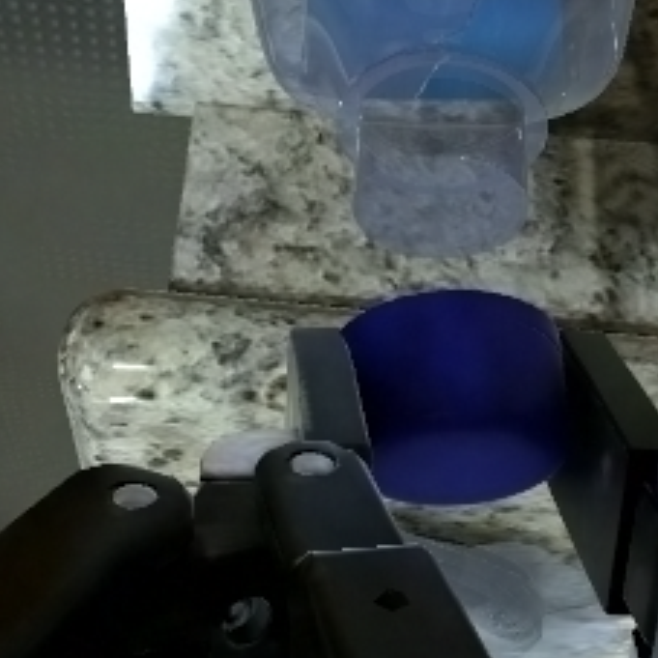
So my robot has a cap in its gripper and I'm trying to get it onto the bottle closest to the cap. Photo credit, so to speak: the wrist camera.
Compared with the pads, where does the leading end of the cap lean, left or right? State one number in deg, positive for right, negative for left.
0

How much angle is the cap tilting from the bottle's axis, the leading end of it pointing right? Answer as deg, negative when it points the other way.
-5

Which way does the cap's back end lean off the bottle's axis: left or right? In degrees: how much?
Right, 5°

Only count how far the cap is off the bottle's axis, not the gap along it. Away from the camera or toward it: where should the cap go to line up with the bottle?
Toward it

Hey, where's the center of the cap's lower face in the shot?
(443, 346)

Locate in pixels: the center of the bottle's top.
(439, 210)

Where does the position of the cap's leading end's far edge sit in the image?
(442, 398)

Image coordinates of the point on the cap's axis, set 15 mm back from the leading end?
(453, 446)

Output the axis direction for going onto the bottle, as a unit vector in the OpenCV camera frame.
[0.09, -0.86, 0.50]

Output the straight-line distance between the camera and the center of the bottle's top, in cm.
18.0 cm

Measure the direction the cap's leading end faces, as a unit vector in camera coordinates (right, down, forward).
[0.00, -0.85, 0.52]
